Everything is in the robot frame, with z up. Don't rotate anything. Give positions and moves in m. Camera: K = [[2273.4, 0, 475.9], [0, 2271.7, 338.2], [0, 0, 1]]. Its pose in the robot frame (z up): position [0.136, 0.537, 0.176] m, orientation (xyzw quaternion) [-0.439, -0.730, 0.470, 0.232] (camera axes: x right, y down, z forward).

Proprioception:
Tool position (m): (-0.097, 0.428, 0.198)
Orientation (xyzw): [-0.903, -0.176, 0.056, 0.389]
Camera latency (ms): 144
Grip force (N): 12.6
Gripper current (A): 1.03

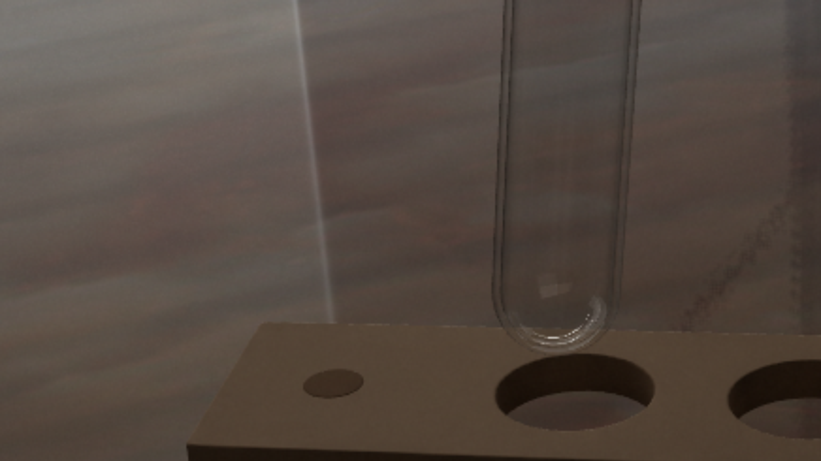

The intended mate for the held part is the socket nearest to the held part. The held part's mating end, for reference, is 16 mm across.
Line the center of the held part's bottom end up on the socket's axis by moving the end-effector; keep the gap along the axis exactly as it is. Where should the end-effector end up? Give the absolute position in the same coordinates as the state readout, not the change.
(-0.093, 0.433, 0.198)
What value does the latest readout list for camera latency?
144 ms
